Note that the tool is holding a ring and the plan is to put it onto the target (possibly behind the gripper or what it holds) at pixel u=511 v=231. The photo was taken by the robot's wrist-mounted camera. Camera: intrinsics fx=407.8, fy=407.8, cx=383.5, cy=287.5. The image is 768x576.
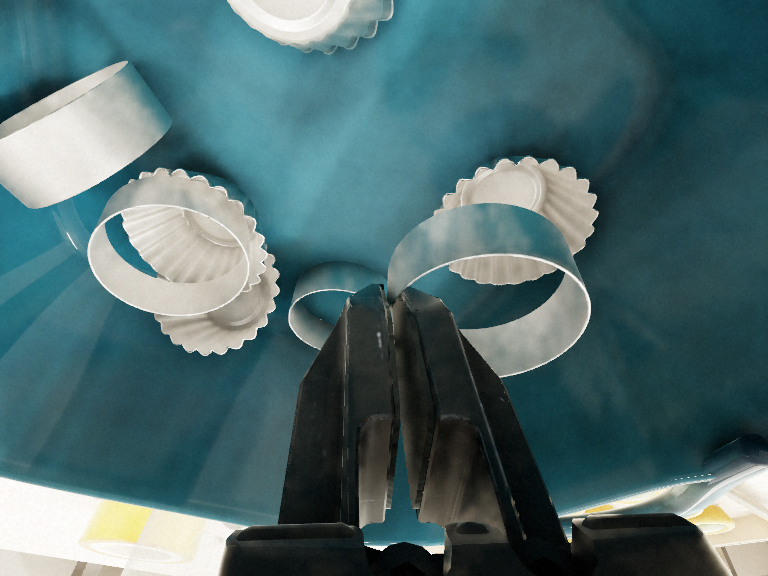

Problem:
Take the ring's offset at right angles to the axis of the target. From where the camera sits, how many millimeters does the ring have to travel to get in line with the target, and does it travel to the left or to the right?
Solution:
12.5 mm, to the right
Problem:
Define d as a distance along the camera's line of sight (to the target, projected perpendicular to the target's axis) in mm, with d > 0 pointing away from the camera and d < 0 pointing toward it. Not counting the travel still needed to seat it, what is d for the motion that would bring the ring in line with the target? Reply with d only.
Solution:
13.9
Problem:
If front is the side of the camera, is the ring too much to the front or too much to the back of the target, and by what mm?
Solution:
Too much to the front, 13.9 mm.
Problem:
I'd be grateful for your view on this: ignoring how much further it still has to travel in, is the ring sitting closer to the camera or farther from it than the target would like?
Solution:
closer
